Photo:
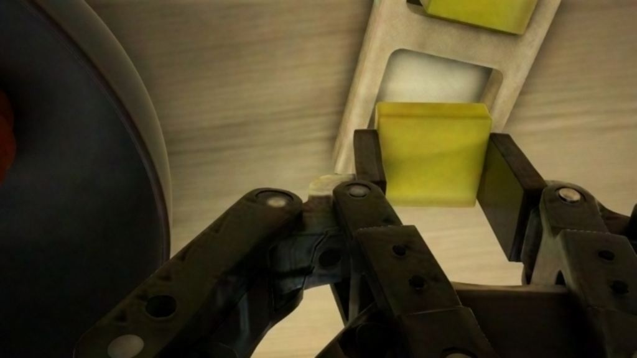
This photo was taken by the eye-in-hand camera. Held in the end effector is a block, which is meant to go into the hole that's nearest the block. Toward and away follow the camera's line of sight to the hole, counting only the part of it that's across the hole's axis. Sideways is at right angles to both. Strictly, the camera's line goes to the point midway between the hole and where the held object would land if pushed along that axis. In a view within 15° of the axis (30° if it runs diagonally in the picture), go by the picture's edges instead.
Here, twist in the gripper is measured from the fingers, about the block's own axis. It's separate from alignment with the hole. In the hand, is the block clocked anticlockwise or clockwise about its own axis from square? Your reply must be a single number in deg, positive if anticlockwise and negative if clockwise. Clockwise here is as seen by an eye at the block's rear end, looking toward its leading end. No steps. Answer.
1
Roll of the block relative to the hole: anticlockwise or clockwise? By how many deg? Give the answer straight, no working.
12° anticlockwise
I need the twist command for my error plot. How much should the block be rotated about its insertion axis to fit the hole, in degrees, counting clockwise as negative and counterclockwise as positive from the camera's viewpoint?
-12°
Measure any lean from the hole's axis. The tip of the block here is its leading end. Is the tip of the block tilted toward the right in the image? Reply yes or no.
yes
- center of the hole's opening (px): (430, 112)
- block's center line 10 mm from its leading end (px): (429, 164)
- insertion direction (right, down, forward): [0.00, -0.53, 0.85]
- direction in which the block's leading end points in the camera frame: [0.02, -0.56, 0.83]
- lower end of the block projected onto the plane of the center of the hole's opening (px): (414, 118)
